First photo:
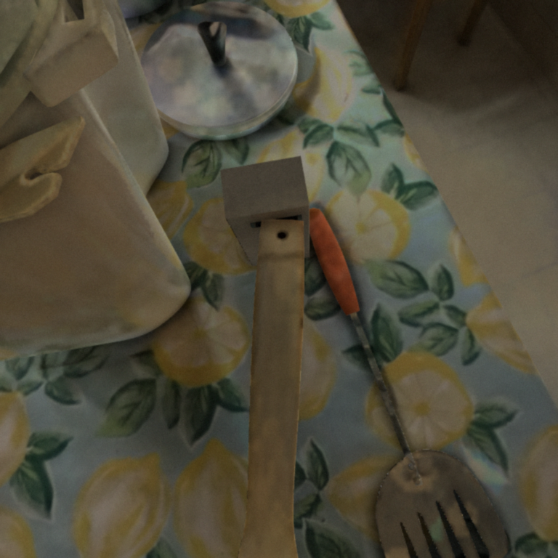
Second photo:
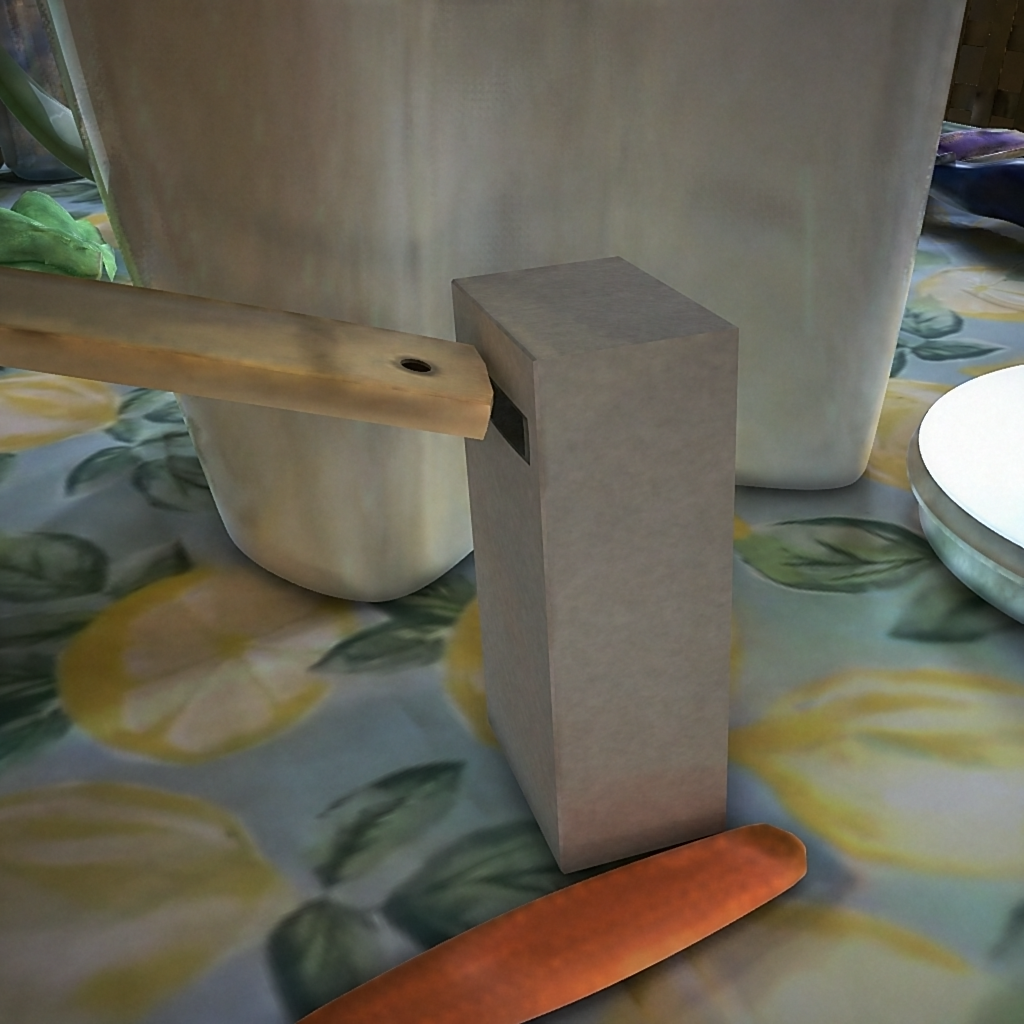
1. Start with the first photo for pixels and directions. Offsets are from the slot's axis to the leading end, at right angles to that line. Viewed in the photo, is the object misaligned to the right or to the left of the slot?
Right
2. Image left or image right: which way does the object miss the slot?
Image right
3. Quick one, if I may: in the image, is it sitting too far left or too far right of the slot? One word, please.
right
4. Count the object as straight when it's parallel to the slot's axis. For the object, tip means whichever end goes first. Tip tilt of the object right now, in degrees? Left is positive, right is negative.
-8°
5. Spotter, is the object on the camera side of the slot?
Yes
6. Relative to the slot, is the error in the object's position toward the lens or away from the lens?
Toward the lens
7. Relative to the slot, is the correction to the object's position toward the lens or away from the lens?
Away from the lens
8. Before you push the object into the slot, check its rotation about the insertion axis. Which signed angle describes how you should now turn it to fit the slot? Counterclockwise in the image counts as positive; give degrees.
+5°
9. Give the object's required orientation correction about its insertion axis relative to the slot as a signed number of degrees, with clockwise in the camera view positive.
-5°
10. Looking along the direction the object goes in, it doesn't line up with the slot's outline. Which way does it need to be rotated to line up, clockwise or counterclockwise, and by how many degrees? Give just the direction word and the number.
counterclockwise 5
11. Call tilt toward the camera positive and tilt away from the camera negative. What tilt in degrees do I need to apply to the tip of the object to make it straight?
+16°
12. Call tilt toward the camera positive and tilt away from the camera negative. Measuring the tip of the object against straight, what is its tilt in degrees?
-16°
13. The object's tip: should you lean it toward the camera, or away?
toward
